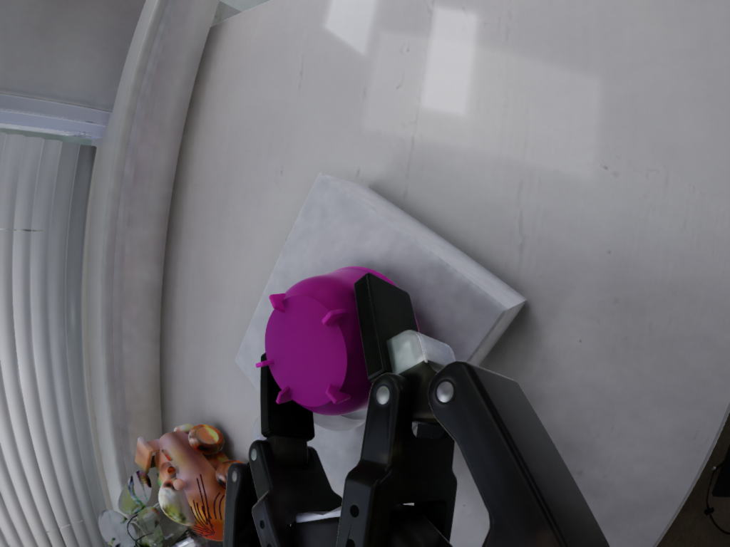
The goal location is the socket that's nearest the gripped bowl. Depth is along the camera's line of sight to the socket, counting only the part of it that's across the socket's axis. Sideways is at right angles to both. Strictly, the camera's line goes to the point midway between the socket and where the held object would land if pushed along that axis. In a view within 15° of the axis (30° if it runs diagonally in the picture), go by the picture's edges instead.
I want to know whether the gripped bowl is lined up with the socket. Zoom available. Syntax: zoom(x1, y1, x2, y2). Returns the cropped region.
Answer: zoom(280, 120, 680, 520)
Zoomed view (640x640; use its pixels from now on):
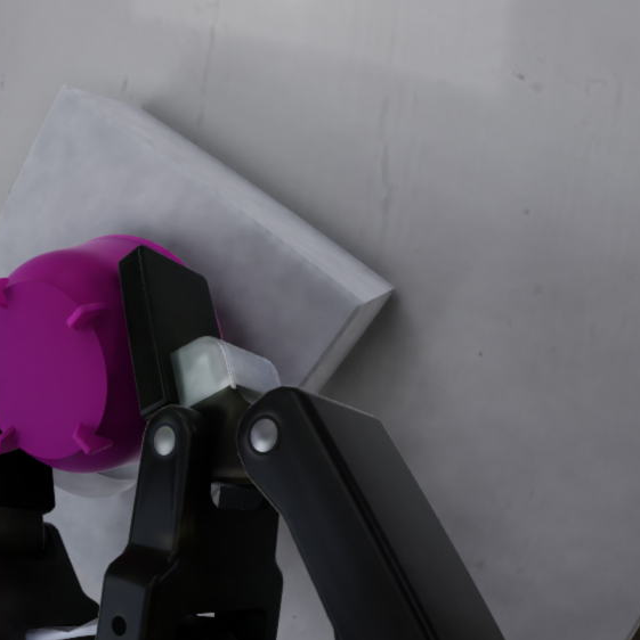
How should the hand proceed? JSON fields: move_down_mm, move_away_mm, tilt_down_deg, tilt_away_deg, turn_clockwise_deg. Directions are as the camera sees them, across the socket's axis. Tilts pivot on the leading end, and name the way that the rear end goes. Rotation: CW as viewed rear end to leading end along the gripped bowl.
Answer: {"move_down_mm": 8.1, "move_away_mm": 27.9, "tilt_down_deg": 1, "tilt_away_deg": 0, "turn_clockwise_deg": 0}
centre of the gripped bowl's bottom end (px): [120, 350]
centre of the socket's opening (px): [71, 396]
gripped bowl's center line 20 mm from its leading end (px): [69, 363]
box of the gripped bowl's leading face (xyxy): [36, 235, 224, 462]
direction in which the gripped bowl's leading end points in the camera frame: [0.57, -0.01, 0.82]
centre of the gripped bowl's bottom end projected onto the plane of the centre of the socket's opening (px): [136, 346]
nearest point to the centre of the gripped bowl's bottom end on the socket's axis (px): [54, 401]
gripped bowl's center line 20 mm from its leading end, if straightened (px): [69, 364]
